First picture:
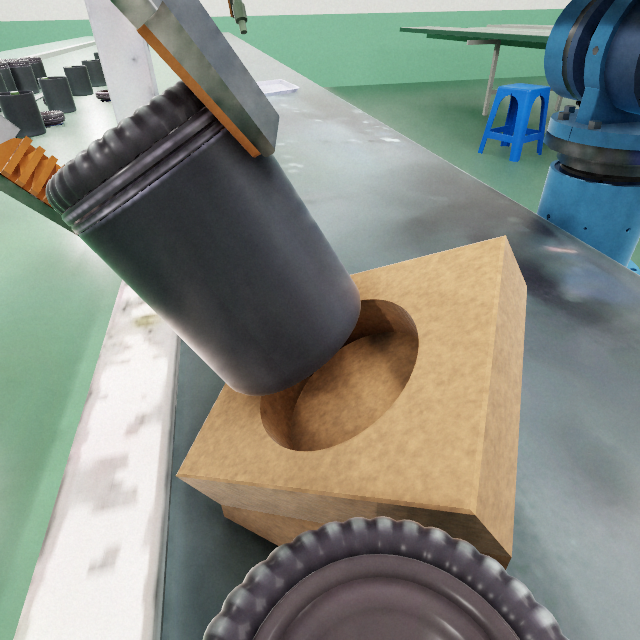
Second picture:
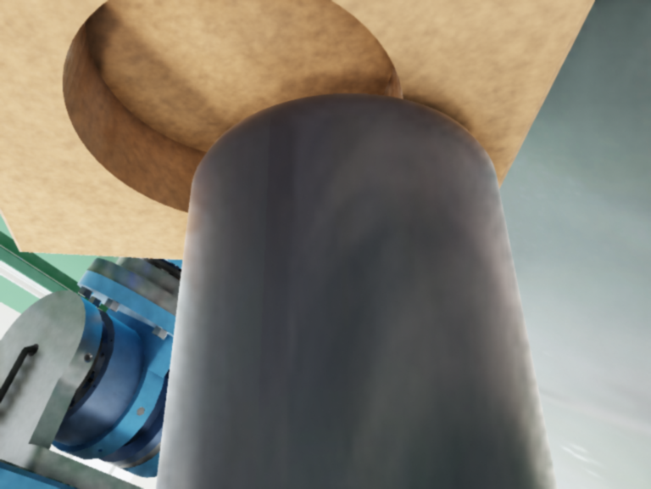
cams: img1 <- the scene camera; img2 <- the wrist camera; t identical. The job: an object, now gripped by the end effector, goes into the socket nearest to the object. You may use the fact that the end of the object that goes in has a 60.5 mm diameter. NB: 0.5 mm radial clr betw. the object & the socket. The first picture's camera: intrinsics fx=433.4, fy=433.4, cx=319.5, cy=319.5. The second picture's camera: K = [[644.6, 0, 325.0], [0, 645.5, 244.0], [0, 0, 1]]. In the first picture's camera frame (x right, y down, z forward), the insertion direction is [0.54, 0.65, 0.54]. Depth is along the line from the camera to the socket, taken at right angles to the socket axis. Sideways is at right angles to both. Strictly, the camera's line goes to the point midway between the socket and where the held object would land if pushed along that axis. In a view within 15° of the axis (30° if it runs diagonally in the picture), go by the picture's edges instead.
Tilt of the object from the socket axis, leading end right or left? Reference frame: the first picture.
Left
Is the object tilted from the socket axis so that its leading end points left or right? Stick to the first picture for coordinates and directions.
Left
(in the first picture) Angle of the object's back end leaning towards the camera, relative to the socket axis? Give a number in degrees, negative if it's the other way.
-4
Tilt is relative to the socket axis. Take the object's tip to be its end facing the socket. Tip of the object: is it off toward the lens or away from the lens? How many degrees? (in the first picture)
Toward the lens, 4°
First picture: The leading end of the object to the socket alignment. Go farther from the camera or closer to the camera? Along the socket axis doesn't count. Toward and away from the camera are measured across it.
Closer
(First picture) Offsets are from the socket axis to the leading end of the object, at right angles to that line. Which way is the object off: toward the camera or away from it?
Away from the camera, 25.4 mm.
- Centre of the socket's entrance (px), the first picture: (333, 366)
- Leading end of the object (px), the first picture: (295, 337)
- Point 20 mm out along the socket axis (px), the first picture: (299, 329)
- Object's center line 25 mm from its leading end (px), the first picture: (256, 289)
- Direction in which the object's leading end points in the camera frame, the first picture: [0.53, 0.71, 0.47]
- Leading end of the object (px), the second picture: (343, 187)
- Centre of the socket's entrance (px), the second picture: (237, 122)
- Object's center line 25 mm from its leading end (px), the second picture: (347, 299)
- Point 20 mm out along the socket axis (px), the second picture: (229, 206)
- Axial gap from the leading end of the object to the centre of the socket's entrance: 2.7 mm
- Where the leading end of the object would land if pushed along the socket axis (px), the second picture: (342, 177)
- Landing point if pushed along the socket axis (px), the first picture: (299, 342)
